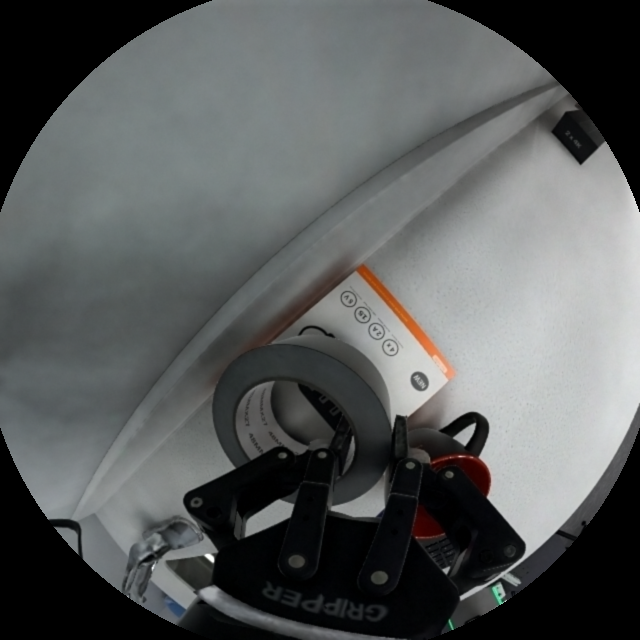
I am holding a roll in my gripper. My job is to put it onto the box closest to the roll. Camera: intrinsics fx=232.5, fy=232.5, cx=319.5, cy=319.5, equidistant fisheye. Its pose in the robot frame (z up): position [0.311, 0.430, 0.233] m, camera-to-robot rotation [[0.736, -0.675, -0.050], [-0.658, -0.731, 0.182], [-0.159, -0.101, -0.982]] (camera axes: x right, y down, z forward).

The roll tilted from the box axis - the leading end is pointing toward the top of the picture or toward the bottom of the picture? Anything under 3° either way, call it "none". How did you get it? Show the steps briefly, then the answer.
Leading end at (314, 408)
50 mm back along its center line: (290, 439)
If it were straight, that would be at (298, 430)
The difference has a component of 11.0 px toward the bottom of the picture
At about 1.52 px/mm, that's 11.0 / 1.52 = 7.2 mm
Its rear end leans asin(7.2 / 50) = 8° that way, so its leading end points toward the top of the picture
Final answer: up
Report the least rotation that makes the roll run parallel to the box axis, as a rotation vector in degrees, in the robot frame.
[-2, 10, 0]
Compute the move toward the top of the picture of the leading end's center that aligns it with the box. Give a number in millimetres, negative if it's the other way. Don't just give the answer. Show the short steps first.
Leading end at (314, 408), box at (324, 393)
Gap along the axis ≈ 14.7 mm
Pushed straight on, it lands at (317, 403)
Its miss has a component of 10.7 px toward the bottom of the picture
Scale that way ≈ 1.14 px/mm
Offset = 10.7 / 1.14 = 9.4 mm
Final answer: 9.4
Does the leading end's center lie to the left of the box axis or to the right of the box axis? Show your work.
Leading end at (314, 408), box at (324, 393)
Gap along the axis ≈ 14.7 mm
Pushed straight on, it lands at (317, 403)
Its miss has a component of 6.5 px left
Scale that way ≈ 1.18 px/mm
Offset = 6.5 / 1.18 = 5.5 mm
Final answer: left
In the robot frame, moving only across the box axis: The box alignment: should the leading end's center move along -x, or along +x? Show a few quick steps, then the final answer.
Move right ≈ 5.5 mm, along [0.75, -0.67, 0.00]
Move toward the bottom of the picture ≈ -9.3 mm, along [-0.67, -0.75, 0.00]
x: 5.5 × 0.75 + -9.3 × -0.67 = 10.4 mm
Final answer: +x
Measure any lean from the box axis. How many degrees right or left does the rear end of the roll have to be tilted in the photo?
6° right.
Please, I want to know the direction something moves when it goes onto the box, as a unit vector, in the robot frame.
[0.00, 0.00, -1.00]
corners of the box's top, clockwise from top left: (209, 396), (363, 262), (456, 373), (288, 494)
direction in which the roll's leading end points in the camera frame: [0.26, -0.05, 0.96]
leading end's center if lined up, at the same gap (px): (321, 396)
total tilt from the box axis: 10°
